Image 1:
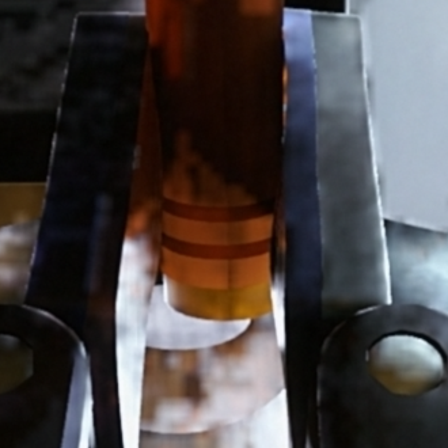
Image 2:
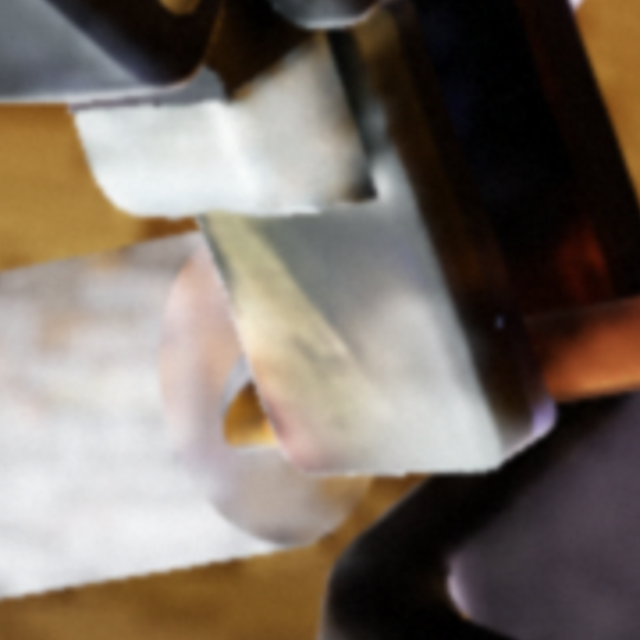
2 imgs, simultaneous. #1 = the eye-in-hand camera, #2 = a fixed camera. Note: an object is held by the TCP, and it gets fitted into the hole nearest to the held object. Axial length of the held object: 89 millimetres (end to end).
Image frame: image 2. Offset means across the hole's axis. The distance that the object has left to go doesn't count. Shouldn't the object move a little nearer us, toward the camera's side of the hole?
No
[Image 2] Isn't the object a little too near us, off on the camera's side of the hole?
Yes
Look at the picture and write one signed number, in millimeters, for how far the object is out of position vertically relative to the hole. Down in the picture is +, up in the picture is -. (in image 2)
+1.6 mm
